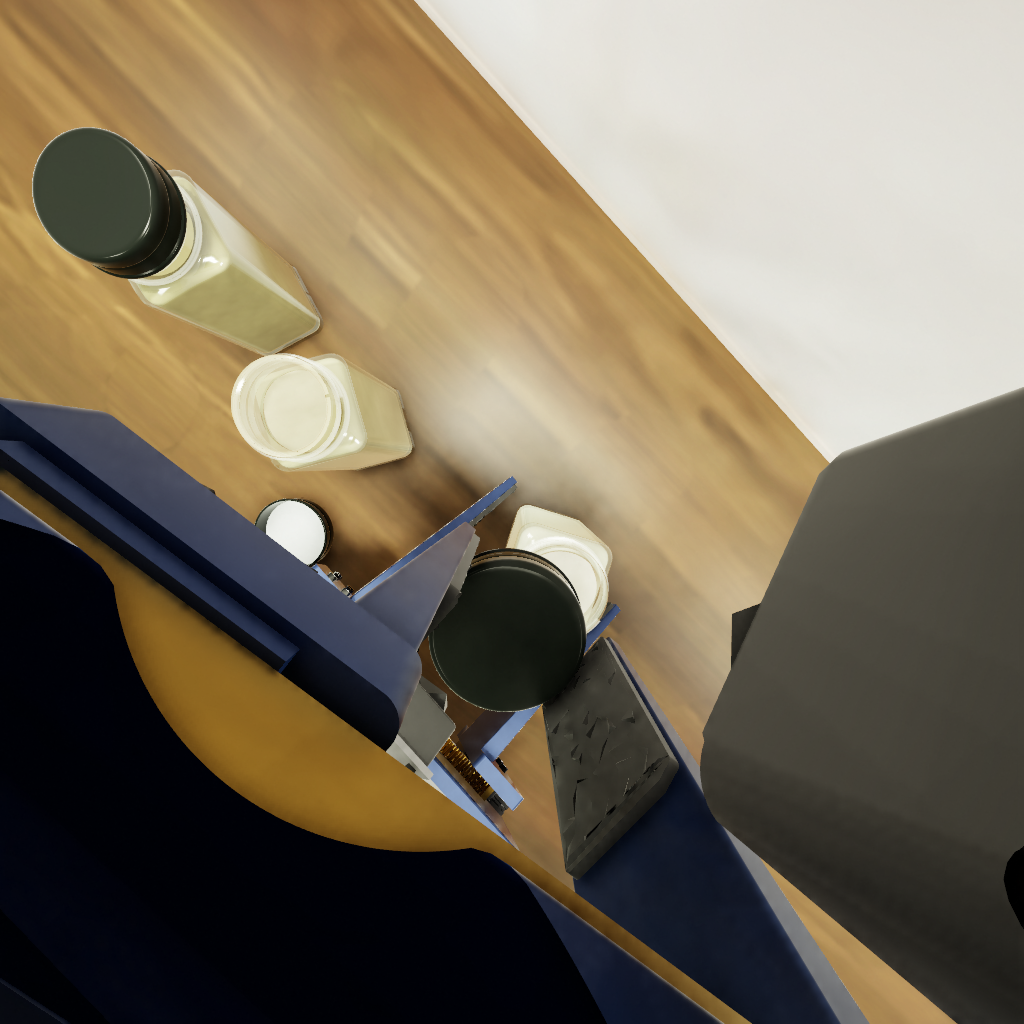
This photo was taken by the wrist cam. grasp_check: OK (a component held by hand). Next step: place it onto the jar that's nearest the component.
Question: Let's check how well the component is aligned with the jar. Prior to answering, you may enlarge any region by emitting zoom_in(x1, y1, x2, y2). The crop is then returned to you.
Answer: zoom_in(390, 400, 710, 720)
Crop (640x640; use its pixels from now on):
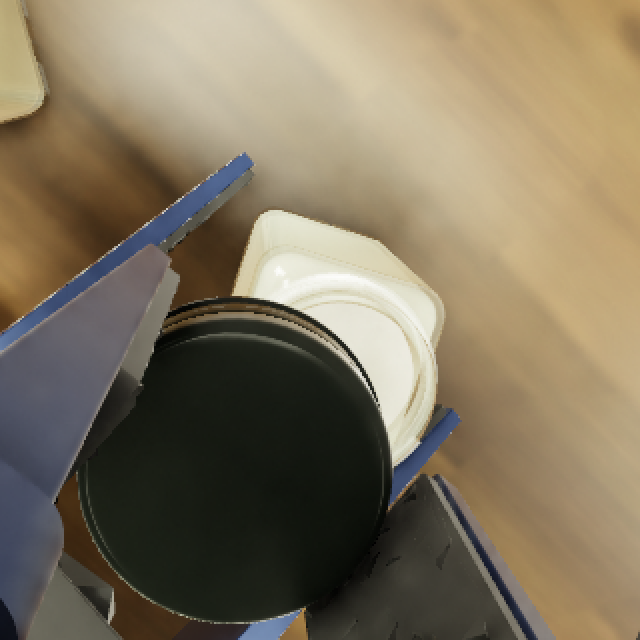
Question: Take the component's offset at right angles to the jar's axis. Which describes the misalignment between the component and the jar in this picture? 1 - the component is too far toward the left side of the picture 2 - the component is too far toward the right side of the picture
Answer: 1
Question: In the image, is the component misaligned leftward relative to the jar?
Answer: Yes
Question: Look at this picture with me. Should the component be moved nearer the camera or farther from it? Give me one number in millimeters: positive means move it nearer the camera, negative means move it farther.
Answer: -6 mm
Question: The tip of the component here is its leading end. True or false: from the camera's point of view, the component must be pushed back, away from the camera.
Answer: True
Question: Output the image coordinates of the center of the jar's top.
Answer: (339, 388)
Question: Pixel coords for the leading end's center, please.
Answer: (234, 441)
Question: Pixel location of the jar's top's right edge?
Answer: (437, 374)
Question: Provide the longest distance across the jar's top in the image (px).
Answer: 197 px
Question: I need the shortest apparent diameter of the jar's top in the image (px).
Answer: 189 px
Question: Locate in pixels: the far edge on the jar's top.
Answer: (352, 482)
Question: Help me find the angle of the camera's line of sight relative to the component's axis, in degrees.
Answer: 20°
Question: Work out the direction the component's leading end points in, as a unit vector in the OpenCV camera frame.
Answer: [-0.01, -0.11, 0.99]
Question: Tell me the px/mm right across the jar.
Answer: 5.5
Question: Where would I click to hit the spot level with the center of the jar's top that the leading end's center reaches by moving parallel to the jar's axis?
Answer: (238, 368)
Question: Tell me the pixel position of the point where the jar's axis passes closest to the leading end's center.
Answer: (365, 468)
